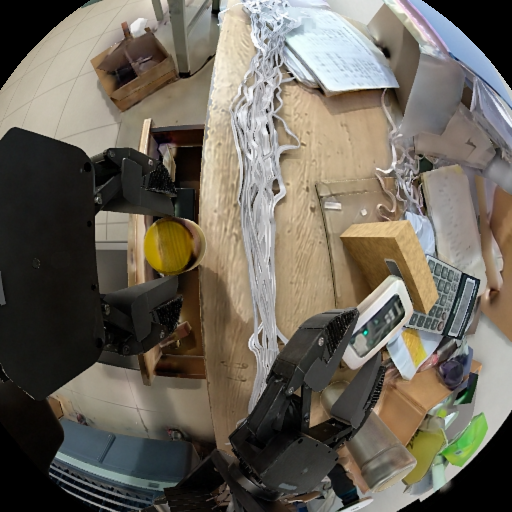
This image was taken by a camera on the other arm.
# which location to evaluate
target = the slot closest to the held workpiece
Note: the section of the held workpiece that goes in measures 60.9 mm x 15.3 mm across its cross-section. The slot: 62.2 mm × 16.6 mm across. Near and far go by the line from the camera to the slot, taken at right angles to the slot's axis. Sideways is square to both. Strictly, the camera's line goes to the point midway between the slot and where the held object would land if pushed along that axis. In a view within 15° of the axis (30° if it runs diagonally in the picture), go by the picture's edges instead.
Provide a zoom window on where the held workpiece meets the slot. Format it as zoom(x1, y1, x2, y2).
zoom(340, 230, 480, 370)
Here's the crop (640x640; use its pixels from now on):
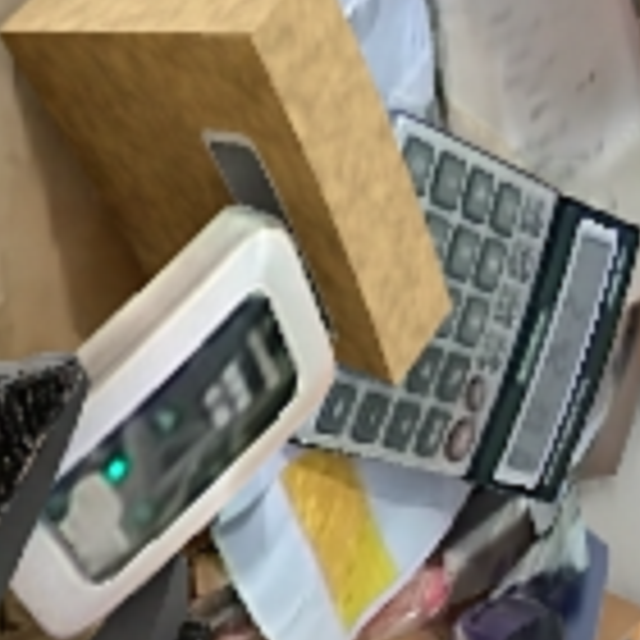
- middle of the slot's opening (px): (276, 240)
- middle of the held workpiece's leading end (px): (297, 286)
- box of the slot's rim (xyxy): [205, 138, 336, 335]
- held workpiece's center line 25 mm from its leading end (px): (230, 358)
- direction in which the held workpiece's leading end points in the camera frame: [0.78, -0.62, 0.00]
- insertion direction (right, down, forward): [0.77, -0.64, 0.05]
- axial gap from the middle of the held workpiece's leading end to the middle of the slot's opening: 3.9 mm
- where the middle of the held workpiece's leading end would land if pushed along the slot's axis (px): (306, 274)
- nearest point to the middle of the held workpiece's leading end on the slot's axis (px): (266, 251)

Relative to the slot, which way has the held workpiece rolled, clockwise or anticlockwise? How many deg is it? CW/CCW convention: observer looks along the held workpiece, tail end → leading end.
2° clockwise

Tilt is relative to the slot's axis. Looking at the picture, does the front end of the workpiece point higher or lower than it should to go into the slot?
lower

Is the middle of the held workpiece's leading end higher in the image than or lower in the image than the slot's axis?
lower

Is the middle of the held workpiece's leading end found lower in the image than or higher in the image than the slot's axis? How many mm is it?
11.5 mm lower
